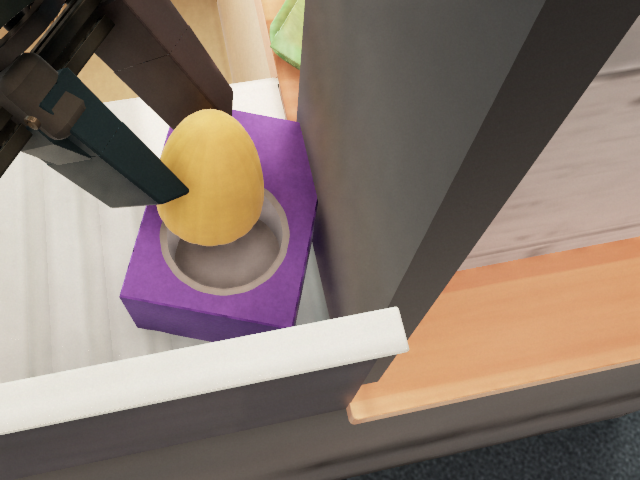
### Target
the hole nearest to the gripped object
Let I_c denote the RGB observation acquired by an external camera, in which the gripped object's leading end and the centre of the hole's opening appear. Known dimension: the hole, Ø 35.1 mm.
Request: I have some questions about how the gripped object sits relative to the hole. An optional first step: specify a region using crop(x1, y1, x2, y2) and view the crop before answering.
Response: crop(30, 40, 340, 350)
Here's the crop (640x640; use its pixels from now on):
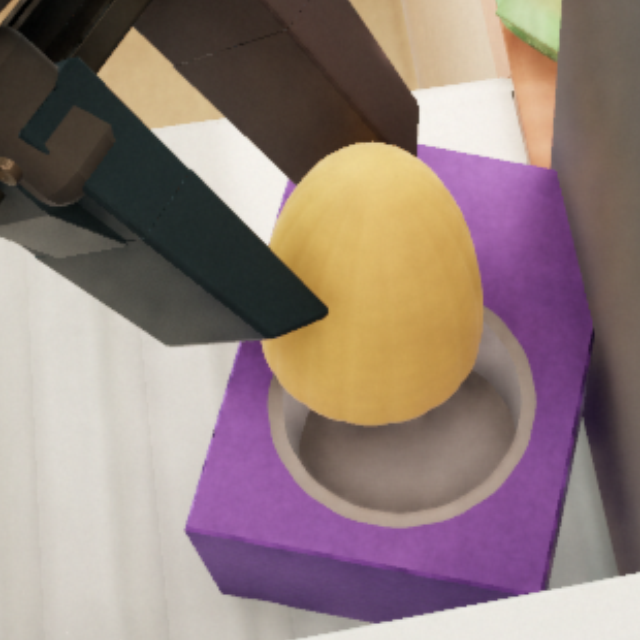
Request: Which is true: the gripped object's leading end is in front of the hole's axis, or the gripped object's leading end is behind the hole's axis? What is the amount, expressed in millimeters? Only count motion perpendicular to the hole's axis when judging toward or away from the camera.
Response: 11 mm behind
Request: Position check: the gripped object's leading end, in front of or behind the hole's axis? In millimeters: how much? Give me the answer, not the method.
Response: 11 mm behind
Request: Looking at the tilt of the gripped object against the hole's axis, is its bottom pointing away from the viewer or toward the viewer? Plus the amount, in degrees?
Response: 1° toward
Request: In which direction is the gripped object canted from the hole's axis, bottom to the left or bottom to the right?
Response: left
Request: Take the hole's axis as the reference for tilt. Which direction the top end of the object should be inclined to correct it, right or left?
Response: It should be inclined to the left.
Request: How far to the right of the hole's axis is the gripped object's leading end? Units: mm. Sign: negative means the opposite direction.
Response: -3
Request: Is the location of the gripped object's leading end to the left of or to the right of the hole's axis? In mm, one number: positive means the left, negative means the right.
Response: 3
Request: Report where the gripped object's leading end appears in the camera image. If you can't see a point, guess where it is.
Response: (371, 325)
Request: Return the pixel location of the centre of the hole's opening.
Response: (402, 400)
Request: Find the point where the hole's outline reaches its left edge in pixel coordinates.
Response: (282, 417)
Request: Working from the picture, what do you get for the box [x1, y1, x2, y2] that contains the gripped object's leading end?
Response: [259, 229, 481, 427]
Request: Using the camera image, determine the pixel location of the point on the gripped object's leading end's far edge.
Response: (357, 230)
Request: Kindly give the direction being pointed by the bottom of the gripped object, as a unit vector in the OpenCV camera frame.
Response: [-0.14, 0.39, 0.91]
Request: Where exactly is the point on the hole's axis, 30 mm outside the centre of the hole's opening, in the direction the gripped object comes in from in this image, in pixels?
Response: (391, 313)
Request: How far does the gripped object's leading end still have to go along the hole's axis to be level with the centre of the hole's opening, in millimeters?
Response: 5 mm
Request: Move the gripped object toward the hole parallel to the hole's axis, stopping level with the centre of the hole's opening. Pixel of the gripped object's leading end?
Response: (373, 339)
